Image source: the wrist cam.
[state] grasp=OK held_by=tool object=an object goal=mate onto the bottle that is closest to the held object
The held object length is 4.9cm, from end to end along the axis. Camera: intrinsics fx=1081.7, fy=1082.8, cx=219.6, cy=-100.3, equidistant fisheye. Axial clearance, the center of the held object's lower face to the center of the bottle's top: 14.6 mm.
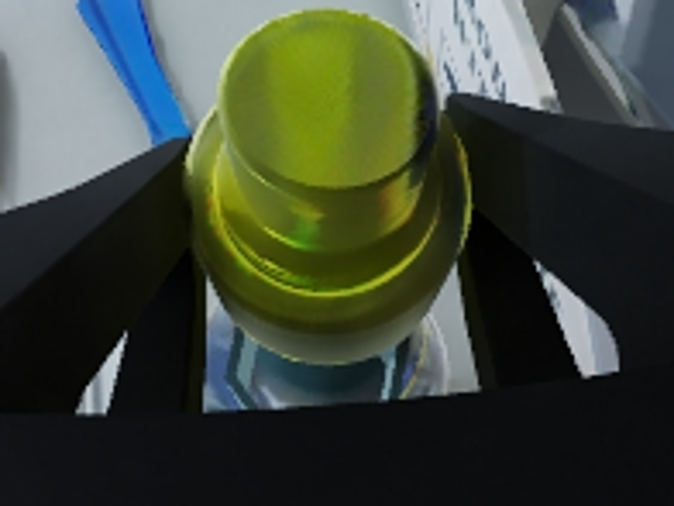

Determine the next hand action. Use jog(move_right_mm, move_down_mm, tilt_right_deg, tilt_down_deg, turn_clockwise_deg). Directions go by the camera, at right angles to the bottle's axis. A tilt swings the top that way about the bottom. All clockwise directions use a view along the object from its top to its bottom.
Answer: jog(-1.1, 11.2, 0, -2, 0)
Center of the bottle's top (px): (318, 359)
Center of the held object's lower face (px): (325, 245)
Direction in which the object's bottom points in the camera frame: [0.08, 0.52, 0.85]
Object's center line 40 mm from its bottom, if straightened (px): (328, 117)
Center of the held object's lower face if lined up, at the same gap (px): (318, 339)
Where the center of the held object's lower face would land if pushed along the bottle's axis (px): (324, 274)
